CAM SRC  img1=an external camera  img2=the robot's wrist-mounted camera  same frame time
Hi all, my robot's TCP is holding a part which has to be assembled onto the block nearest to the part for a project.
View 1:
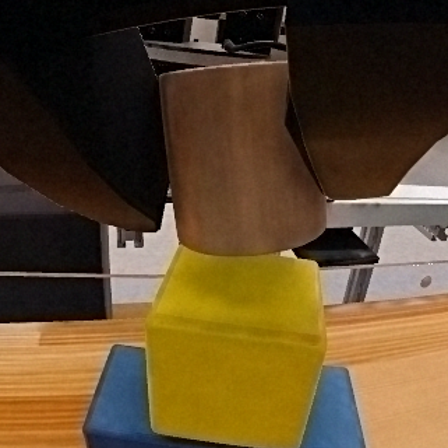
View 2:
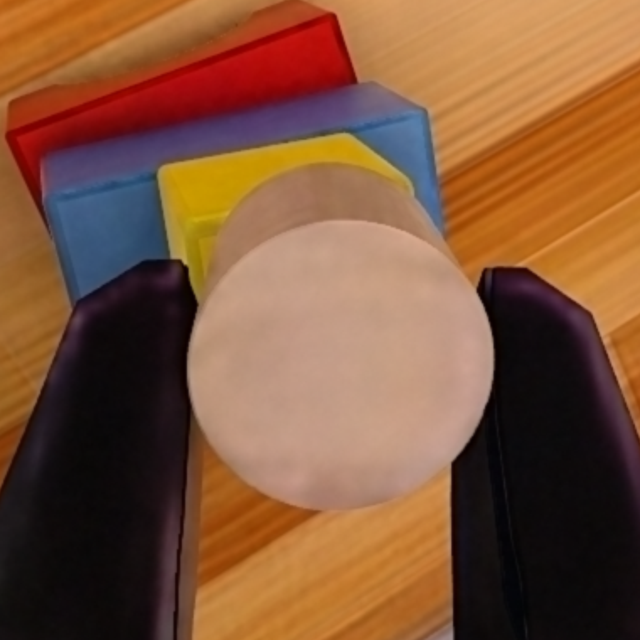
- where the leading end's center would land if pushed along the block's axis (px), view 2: (311, 255)
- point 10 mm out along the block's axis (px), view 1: (249, 235)
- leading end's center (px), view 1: (252, 228)
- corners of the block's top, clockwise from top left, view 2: (182, 225), (416, 179), (434, 377), (216, 433)
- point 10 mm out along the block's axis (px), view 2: (337, 336)
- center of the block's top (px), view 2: (316, 306)
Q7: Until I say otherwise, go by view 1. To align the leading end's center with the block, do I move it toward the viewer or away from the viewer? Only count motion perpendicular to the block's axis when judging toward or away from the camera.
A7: toward
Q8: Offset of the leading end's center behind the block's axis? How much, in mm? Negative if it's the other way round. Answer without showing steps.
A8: 7.0
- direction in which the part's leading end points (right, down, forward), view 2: [-0.11, -0.18, 0.98]
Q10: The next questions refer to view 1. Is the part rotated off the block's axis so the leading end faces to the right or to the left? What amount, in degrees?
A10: right, 12°
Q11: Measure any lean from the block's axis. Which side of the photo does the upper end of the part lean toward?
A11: The left.
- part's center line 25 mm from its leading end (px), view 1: (241, 94)
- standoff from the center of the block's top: 8.1 mm
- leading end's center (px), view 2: (328, 277)
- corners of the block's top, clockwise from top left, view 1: (179, 238), (319, 258), (329, 344), (142, 318)
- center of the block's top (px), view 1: (243, 284)
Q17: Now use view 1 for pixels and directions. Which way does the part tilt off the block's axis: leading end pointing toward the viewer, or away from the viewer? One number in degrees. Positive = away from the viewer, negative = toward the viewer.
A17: -6
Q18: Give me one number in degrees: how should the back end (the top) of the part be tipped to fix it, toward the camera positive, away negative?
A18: +6°
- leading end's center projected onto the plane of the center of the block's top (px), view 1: (247, 265)
